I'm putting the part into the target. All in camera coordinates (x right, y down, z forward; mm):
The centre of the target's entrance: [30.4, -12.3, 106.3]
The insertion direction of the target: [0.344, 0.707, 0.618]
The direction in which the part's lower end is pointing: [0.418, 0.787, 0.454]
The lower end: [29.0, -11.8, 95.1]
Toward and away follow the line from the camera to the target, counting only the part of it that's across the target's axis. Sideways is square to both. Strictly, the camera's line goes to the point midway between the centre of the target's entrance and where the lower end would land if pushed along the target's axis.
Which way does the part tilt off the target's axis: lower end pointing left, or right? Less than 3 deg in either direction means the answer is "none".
right
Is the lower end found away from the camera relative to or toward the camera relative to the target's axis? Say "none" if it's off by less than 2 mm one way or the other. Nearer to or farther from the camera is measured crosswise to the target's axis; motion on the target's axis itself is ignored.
toward
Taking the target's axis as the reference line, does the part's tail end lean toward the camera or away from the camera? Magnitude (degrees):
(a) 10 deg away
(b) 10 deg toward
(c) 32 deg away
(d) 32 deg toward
a
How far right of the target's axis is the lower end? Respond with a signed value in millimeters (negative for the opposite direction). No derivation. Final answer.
2
